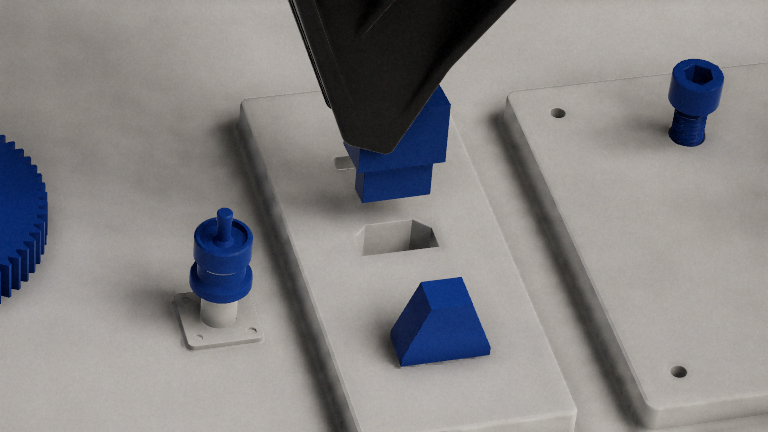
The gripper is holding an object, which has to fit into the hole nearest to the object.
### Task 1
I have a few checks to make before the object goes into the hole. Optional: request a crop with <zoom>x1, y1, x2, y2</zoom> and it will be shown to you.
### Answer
<zoom>300, 120, 480, 300</zoom>
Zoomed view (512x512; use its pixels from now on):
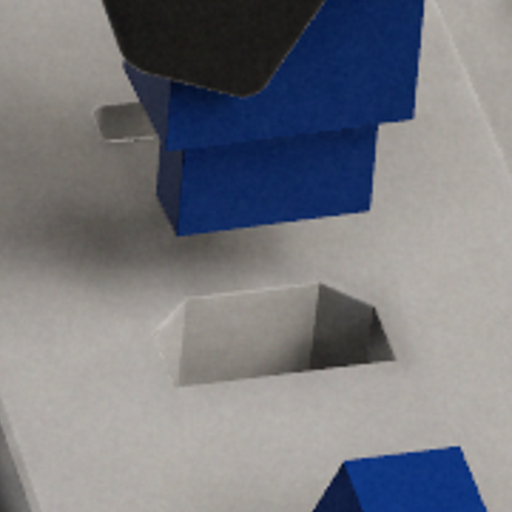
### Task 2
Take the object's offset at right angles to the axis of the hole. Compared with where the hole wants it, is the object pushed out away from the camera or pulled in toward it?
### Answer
Pushed out
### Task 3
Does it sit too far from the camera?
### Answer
Yes.
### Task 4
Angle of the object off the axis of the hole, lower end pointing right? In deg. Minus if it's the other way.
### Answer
+1.3
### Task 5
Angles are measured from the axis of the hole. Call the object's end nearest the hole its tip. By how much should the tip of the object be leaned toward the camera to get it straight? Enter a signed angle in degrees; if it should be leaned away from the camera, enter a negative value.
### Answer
-5.7°
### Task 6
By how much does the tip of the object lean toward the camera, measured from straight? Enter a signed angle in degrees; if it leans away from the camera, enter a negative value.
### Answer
5.7°
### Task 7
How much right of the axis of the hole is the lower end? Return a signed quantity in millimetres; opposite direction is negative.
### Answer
-2
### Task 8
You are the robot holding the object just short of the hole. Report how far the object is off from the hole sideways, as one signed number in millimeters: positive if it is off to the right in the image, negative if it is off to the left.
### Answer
-2 mm
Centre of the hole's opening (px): (269, 331)
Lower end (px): (259, 196)
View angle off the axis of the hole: 47.6 degrees
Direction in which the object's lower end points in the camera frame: [-0.07, 0.80, 0.59]
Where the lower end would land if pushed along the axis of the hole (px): (251, 272)
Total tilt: 5.9 degrees
